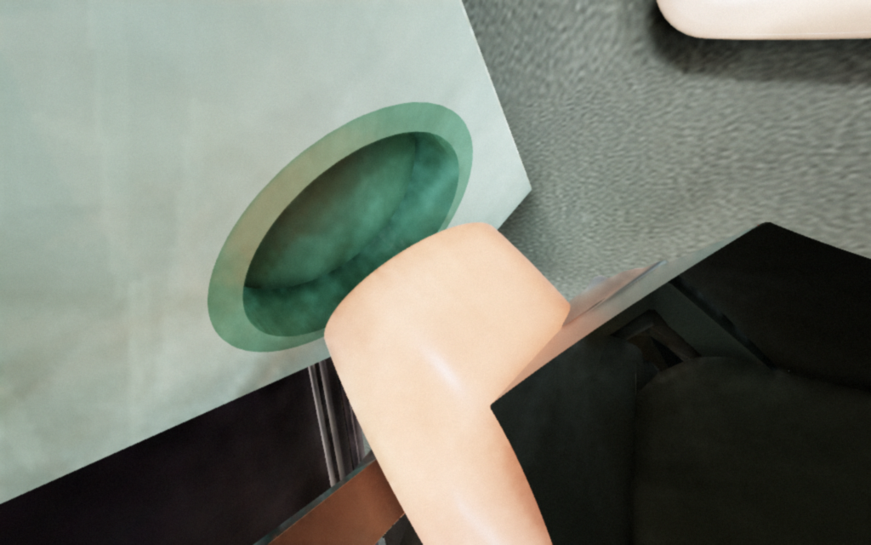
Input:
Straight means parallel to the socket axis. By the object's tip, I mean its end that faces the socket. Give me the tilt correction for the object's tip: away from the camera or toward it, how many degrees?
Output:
Toward the camera, 3°
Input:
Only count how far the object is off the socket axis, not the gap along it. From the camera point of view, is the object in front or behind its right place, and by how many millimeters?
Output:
Behind, 7.7 mm
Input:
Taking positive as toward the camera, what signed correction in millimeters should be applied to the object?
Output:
+7.7 mm
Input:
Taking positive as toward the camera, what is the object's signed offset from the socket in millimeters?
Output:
-7.7 mm
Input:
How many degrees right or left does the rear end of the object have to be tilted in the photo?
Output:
10° right.
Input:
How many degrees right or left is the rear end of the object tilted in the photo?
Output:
10° left.
